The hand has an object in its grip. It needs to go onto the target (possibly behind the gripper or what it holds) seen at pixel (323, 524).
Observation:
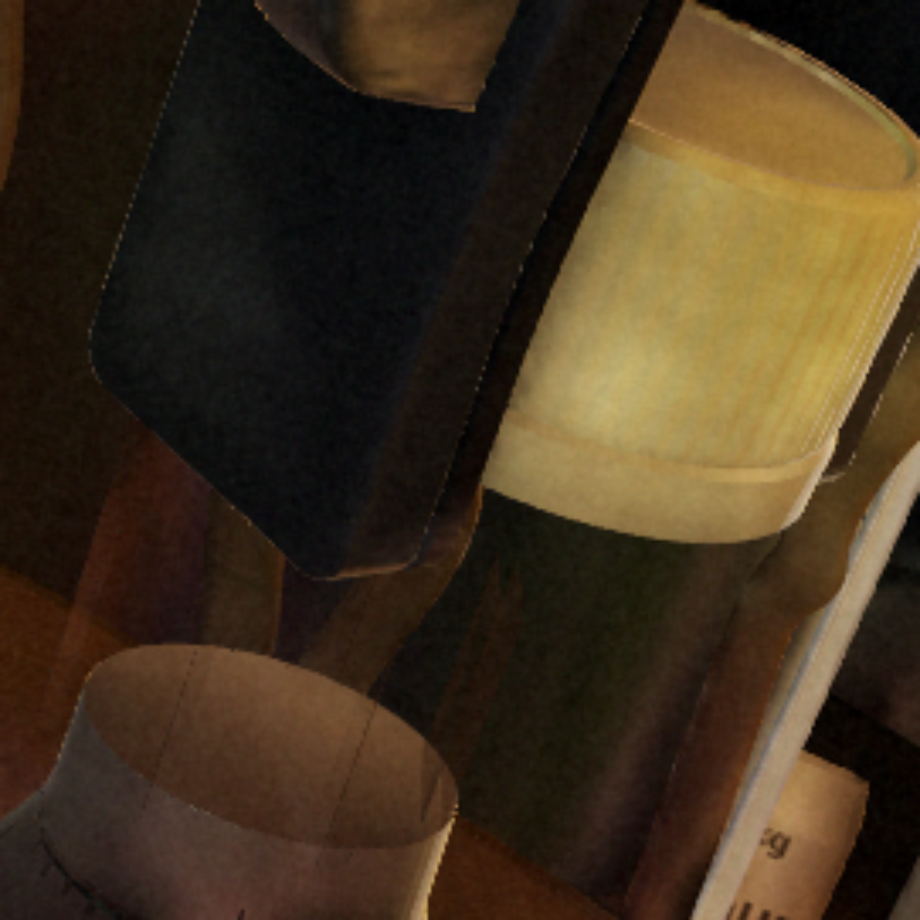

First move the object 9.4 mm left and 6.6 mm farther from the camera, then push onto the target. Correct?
No. Swing the object's top 5° farther from the camera, pivoting on its lower end. Then make that move, and push it straight on.
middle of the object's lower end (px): [542, 383]
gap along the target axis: 15.4 mm
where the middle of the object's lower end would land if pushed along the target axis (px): [454, 615]
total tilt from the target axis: 5°
